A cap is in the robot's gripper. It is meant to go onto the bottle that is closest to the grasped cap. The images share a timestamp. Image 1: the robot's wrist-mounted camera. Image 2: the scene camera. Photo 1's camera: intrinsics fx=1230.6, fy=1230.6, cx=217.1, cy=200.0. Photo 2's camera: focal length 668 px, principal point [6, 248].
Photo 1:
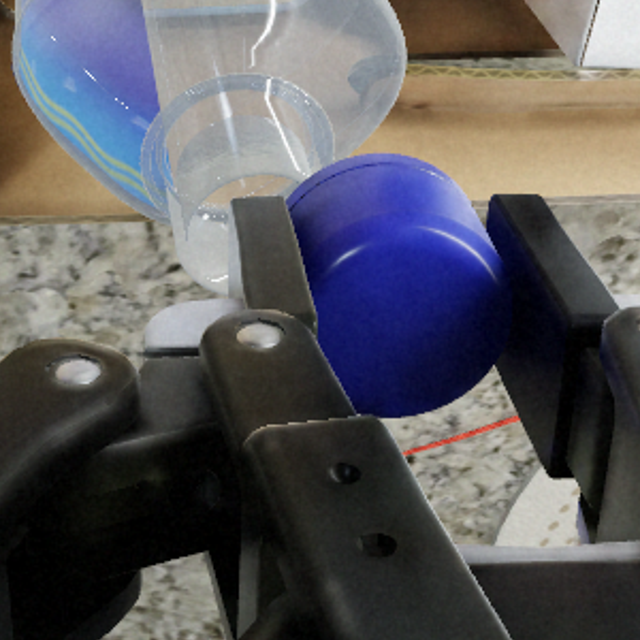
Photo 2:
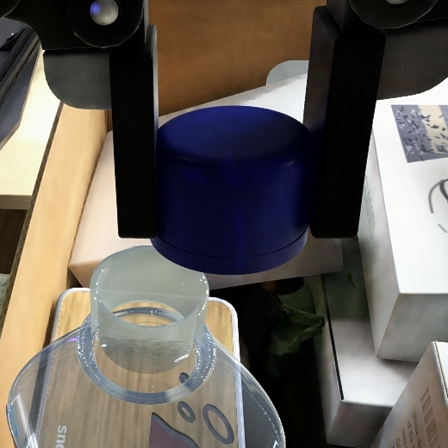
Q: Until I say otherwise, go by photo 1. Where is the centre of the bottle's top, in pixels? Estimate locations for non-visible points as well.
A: [257, 234]

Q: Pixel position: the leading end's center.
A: [372, 251]

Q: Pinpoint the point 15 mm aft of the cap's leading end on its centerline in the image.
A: [392, 302]

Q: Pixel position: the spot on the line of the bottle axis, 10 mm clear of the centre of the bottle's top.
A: [268, 275]

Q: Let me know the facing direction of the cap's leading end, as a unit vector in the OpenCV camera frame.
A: [-0.05, -0.41, 0.91]

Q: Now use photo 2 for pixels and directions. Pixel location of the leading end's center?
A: [225, 231]

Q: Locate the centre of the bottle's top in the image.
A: [148, 286]

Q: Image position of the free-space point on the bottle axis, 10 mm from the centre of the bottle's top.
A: [150, 254]

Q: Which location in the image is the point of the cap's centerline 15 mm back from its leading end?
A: [228, 165]

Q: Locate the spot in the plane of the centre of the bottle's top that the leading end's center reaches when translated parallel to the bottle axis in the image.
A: [217, 273]

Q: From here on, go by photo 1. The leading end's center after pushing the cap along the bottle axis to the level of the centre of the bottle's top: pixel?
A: [353, 200]

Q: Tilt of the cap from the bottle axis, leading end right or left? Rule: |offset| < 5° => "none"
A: none

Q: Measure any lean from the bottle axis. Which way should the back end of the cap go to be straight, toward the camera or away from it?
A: Away from the camera, by 11.8°.

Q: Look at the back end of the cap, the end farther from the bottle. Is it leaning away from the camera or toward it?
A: Toward it

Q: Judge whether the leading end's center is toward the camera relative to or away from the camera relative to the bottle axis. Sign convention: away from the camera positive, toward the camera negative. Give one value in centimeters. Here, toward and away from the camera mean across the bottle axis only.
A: -0.07

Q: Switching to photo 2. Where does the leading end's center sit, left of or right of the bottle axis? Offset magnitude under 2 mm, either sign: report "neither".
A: Right

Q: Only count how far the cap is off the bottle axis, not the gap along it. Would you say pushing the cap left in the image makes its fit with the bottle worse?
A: No
